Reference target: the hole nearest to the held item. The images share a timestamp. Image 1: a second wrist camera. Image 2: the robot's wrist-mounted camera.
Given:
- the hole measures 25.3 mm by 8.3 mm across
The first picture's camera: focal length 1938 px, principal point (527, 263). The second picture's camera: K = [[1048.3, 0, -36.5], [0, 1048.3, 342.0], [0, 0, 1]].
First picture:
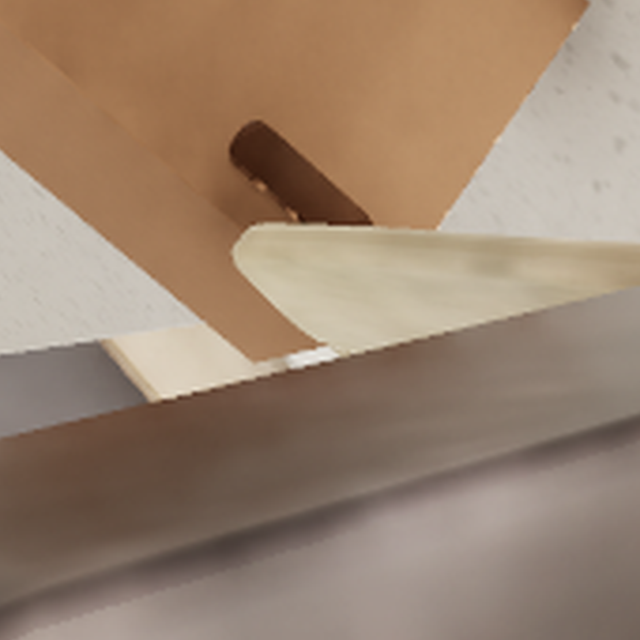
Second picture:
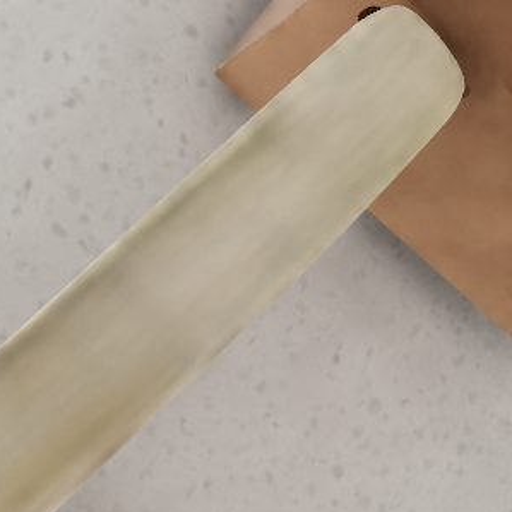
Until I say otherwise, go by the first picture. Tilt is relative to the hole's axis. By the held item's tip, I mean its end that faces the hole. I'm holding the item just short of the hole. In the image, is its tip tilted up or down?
Up
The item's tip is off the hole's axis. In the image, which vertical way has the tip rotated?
Up
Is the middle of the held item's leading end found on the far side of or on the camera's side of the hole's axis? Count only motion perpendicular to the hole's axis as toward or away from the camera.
camera's side
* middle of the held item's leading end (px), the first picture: (275, 284)
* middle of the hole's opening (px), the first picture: (303, 191)
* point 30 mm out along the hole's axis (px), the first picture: (402, 152)
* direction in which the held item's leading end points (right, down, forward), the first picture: [-0.58, -0.04, 0.81]
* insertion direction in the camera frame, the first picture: [-0.53, 0.14, 0.84]
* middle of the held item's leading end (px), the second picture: (433, 41)
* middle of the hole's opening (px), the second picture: (413, 54)
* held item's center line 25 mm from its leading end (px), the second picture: (341, 130)
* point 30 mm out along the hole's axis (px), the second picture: (320, 175)
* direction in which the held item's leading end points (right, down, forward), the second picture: [0.72, -0.66, 0.23]
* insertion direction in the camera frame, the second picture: [0.62, -0.77, 0.12]
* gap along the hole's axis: 6.3 mm
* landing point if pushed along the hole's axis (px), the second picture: (454, 13)
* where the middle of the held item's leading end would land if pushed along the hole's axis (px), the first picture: (256, 290)
